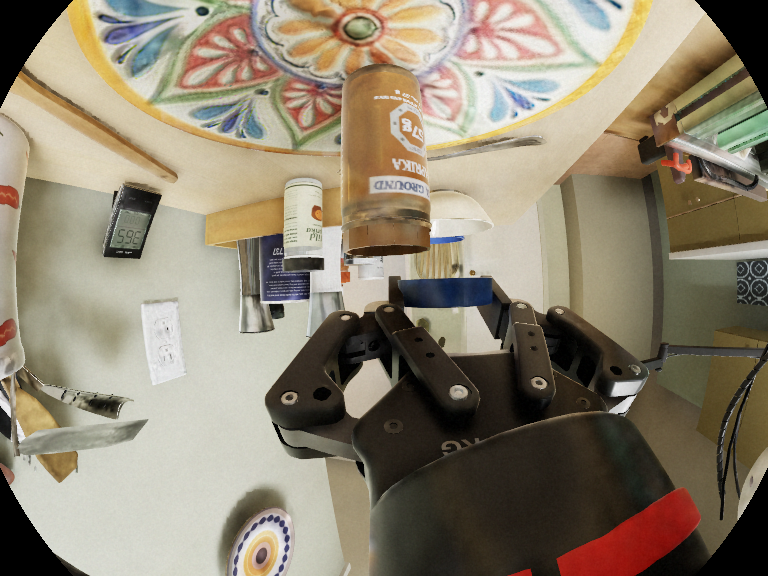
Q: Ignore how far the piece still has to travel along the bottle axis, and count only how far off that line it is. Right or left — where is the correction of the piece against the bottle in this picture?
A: Left
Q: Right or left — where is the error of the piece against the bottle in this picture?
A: Right
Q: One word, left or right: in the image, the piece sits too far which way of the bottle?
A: right
